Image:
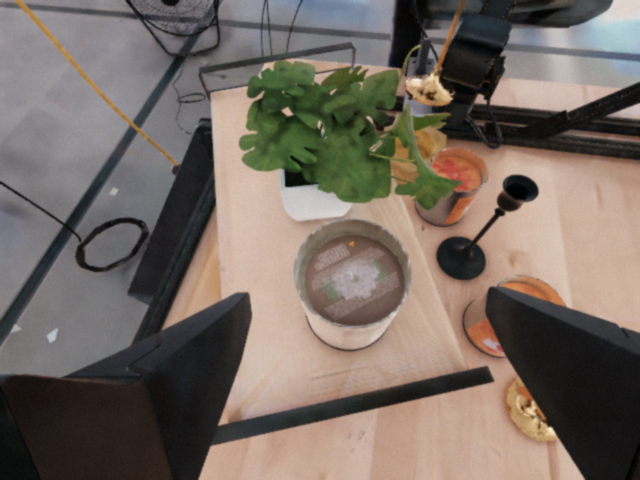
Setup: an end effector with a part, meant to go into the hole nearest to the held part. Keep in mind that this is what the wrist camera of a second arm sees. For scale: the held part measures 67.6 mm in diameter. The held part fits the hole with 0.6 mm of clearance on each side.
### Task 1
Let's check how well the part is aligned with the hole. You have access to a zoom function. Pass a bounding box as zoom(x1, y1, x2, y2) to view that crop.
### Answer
zoom(330, 0, 590, 260)
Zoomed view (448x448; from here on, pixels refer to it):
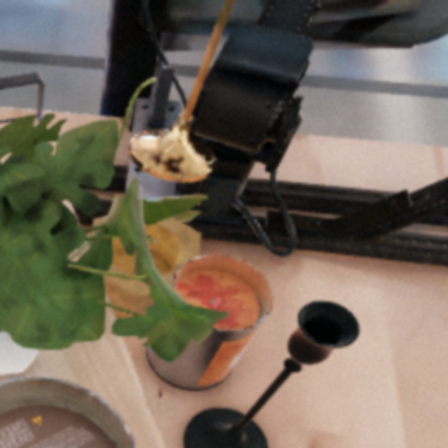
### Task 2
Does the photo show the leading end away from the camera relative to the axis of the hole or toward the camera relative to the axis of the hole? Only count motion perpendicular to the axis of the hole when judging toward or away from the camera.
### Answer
away
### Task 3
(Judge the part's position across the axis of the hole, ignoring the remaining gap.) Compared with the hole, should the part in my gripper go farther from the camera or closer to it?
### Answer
It should go closer to the camera.
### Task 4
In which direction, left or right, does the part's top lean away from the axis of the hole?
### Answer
right
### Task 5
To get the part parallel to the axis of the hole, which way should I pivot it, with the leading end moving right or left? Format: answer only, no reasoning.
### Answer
right
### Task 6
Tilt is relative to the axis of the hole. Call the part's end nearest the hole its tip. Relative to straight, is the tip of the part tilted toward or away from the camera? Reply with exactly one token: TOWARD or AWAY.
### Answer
TOWARD
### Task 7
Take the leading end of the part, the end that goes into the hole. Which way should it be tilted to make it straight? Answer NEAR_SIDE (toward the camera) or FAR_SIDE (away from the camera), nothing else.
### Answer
FAR_SIDE
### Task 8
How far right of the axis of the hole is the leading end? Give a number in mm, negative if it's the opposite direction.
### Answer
0.6
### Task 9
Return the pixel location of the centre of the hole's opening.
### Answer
(143, 248)
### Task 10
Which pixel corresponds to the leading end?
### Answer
(171, 157)
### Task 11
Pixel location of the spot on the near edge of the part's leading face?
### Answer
(164, 180)
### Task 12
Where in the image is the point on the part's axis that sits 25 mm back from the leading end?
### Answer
(183, 125)
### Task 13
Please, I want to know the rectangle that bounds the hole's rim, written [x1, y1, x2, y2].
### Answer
[105, 220, 181, 277]
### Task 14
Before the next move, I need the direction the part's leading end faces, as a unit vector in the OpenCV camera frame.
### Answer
[-0.07, 0.56, 0.83]
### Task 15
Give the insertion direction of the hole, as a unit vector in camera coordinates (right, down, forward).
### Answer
[0.05, 0.46, 0.89]
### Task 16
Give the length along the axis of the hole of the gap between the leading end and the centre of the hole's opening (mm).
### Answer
87.6
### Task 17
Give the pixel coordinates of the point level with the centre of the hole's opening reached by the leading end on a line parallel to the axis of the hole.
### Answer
(146, 239)
